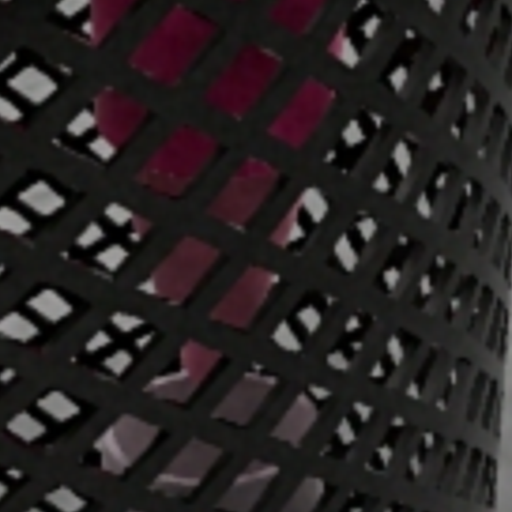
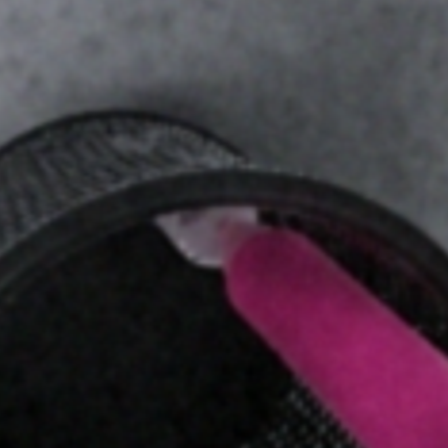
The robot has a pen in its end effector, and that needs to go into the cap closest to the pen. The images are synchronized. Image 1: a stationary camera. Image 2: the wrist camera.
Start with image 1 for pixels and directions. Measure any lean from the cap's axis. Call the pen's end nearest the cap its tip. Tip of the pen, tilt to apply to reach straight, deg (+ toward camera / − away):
10°
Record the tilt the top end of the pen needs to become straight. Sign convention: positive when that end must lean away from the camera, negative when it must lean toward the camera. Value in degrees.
10°
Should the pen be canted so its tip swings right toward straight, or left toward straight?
Right
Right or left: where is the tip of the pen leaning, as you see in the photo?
left
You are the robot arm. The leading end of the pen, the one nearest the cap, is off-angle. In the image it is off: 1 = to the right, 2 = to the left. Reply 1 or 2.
2
